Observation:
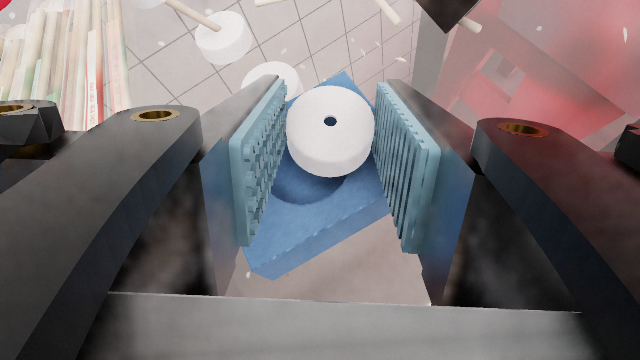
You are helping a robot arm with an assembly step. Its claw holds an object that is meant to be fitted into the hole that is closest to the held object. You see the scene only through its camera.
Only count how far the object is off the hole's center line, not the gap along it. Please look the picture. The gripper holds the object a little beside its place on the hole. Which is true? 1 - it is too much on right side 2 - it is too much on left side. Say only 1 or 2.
1
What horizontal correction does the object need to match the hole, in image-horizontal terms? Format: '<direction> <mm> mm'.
left 11 mm
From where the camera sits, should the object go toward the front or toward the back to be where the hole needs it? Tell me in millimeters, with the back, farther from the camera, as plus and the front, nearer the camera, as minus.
-1 mm
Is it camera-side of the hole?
No.
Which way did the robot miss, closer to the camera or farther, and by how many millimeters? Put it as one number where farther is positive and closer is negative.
+1 mm
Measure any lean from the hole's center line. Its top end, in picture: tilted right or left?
right
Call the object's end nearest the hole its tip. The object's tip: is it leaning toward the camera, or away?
away
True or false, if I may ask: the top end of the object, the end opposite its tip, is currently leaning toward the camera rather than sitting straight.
True
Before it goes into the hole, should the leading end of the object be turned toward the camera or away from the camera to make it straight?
toward
